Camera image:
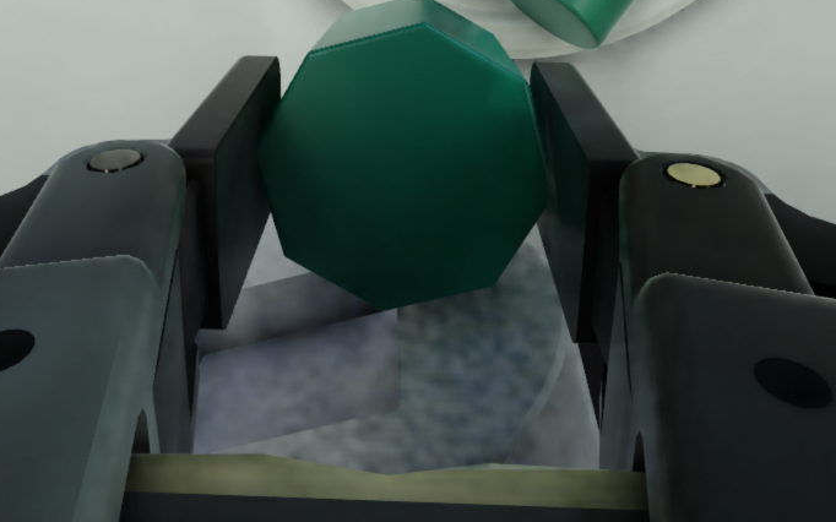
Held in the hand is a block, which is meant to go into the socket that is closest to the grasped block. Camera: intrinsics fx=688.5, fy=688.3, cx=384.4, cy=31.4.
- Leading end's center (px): [434, 235]
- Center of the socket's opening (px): [270, 344]
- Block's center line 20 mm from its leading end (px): [403, 122]
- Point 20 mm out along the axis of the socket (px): [234, 223]
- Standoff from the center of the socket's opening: 6.0 mm
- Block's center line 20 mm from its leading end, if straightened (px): [403, 121]
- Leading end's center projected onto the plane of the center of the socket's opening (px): [442, 268]
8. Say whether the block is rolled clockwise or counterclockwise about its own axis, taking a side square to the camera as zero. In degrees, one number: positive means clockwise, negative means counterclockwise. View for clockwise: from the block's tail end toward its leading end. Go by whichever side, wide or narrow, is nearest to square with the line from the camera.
5
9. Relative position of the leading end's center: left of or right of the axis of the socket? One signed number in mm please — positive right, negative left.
29.4
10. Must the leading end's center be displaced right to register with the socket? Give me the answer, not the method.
No
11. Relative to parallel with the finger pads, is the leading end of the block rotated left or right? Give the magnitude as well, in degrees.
16 degrees right
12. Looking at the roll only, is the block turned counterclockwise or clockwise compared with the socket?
Clockwise
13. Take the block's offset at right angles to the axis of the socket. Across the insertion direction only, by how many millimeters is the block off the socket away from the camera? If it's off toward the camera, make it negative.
+5.2 mm
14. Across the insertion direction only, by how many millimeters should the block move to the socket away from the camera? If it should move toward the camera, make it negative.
-5.2 mm
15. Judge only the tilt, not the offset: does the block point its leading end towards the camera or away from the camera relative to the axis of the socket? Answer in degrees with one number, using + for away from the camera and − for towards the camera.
1
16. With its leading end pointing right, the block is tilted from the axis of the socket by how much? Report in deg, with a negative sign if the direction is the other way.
0
